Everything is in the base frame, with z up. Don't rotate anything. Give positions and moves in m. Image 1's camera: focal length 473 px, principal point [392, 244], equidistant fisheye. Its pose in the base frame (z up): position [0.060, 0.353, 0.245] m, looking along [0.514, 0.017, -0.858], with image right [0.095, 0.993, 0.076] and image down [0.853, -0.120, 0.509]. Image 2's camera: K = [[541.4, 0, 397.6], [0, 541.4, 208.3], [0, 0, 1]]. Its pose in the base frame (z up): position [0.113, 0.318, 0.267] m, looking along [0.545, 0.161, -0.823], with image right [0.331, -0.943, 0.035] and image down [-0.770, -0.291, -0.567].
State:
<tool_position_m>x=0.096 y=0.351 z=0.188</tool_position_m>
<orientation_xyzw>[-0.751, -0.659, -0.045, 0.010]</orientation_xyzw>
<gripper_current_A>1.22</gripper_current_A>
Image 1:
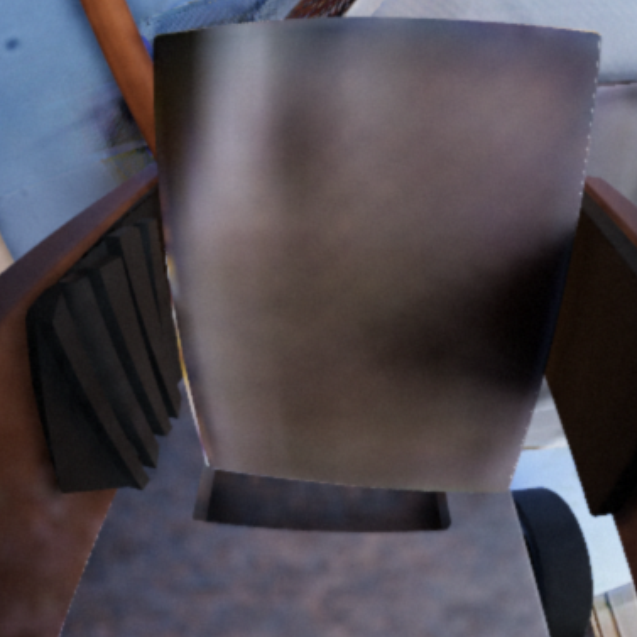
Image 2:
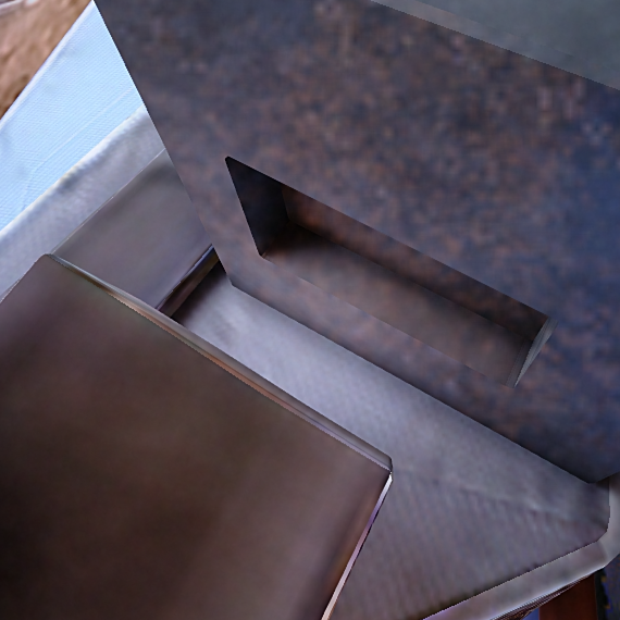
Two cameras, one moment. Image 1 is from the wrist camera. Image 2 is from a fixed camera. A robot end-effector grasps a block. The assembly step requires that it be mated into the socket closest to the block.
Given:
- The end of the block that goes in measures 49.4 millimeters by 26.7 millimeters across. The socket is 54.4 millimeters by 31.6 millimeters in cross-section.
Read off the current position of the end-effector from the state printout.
x=0.096 y=0.351 z=0.188

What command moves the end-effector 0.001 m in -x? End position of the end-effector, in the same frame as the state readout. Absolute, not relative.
x=0.095 y=0.351 z=0.188

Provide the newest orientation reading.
[-0.751, -0.659, -0.045, 0.010]
